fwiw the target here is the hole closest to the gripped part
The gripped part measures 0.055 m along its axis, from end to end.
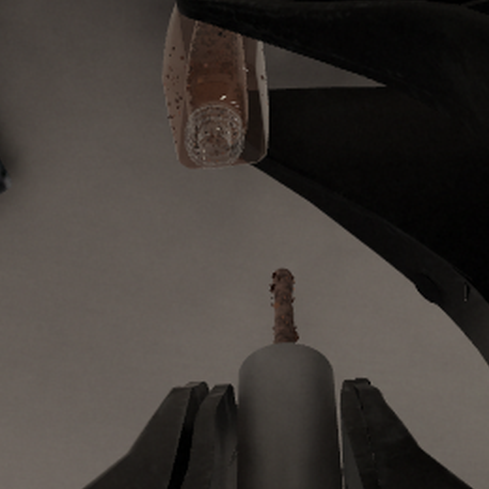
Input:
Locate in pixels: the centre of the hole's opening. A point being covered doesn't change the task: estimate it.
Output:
[213, 148]

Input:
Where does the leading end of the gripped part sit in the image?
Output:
[281, 274]

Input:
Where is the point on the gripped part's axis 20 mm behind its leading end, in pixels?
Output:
[284, 355]

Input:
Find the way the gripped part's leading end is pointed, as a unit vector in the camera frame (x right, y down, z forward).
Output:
[-0.06, -0.64, 0.76]

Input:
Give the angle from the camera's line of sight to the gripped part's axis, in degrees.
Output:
39.5

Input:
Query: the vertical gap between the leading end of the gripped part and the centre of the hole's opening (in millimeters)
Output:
34

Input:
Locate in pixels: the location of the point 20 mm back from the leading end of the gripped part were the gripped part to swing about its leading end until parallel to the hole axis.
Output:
[282, 358]

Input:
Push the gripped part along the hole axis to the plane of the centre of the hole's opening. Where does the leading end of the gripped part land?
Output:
[281, 163]

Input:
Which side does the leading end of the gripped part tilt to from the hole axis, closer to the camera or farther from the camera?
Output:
farther

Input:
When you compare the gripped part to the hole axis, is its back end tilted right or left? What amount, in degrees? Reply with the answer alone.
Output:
0.8 degrees right

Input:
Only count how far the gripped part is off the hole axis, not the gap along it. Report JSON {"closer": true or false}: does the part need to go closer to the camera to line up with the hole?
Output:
{"closer": true}

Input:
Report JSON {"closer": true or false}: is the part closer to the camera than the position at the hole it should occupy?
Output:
{"closer": false}
